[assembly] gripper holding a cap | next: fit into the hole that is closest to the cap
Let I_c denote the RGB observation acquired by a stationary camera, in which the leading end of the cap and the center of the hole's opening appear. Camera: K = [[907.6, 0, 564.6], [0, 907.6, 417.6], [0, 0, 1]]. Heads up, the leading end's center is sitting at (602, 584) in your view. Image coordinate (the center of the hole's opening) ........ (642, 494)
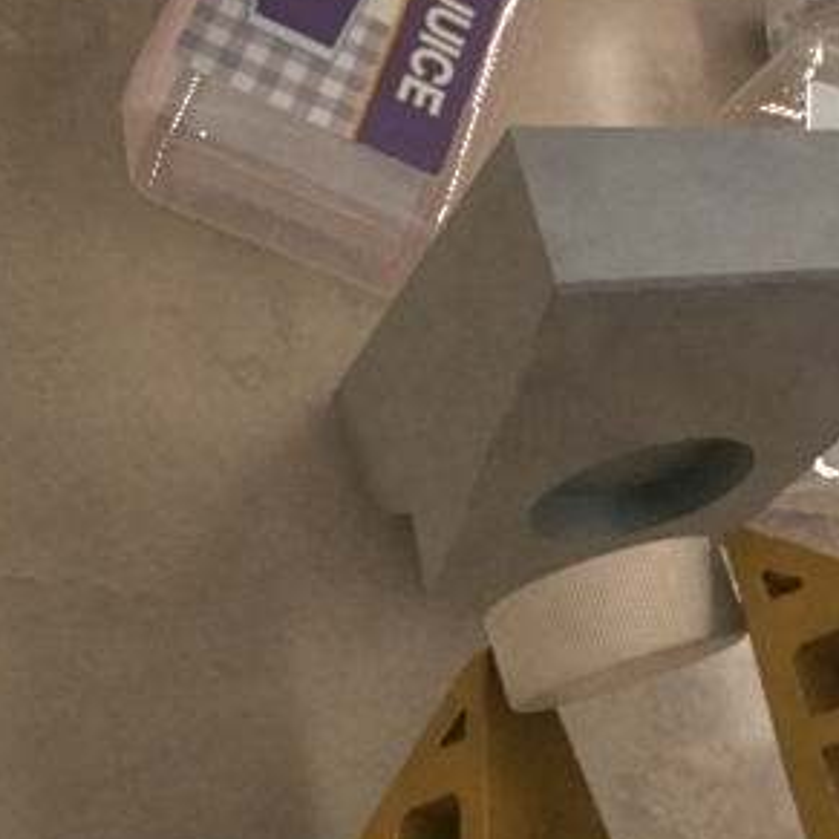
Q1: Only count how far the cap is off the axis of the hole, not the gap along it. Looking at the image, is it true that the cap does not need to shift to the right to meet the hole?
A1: No
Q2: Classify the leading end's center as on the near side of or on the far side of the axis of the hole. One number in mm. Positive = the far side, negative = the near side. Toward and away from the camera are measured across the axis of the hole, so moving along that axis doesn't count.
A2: -1.9
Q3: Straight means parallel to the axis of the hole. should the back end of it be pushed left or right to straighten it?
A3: left
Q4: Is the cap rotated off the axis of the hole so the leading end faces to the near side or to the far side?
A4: Near side
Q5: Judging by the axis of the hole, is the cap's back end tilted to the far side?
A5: Yes
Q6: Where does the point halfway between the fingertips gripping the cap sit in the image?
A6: (616, 598)
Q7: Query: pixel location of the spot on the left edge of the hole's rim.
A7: (529, 527)
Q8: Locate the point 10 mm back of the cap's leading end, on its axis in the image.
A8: (624, 650)
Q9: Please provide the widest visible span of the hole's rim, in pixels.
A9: 238 px
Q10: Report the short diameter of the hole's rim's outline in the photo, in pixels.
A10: 79 px
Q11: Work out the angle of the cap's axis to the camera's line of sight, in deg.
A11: 79°
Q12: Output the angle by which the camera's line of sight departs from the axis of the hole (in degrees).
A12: 71°
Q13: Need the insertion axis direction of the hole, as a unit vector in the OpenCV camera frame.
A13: [-0.25, -0.87, 0.43]
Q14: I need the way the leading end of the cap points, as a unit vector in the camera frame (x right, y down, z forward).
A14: [-0.29, -0.88, 0.37]
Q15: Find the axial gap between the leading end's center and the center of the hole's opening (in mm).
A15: 12.3 mm
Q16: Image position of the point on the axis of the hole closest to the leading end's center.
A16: (665, 569)
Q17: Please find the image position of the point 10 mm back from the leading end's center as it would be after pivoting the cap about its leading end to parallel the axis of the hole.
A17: (621, 650)
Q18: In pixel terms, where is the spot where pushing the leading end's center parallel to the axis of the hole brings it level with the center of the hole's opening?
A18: (581, 507)
